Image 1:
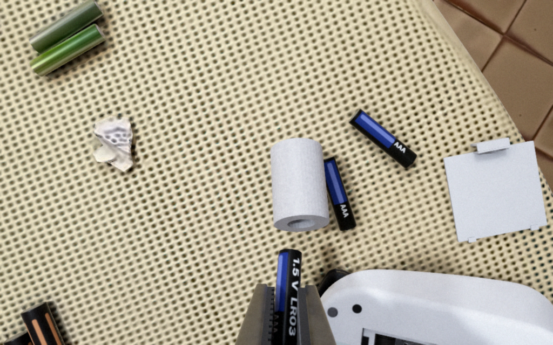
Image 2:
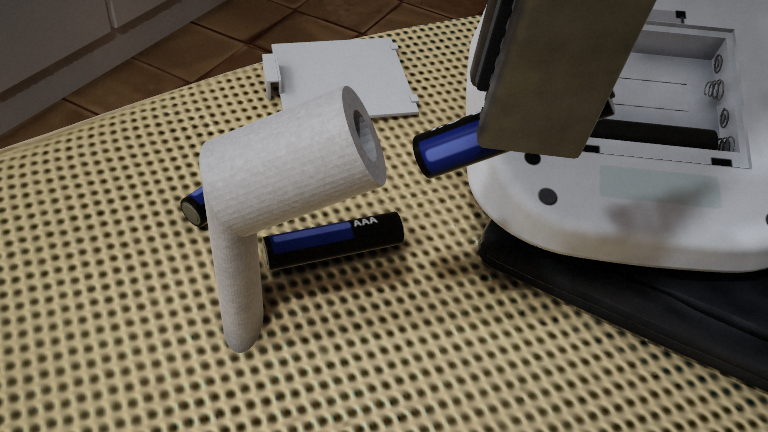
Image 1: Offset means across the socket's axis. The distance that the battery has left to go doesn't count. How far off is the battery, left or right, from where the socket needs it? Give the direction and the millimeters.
5.8 mm left
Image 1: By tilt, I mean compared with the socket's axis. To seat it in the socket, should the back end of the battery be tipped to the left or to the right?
right
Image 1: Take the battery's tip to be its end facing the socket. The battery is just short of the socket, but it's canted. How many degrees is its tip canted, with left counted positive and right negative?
-6.9°
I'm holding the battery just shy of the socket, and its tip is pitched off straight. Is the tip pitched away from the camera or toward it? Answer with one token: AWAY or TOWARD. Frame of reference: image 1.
AWAY
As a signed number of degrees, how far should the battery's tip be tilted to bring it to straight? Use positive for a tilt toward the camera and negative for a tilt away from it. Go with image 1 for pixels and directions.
+5.8°
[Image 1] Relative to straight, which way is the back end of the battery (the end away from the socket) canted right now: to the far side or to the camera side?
Camera side
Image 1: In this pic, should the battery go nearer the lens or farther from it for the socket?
Nearer
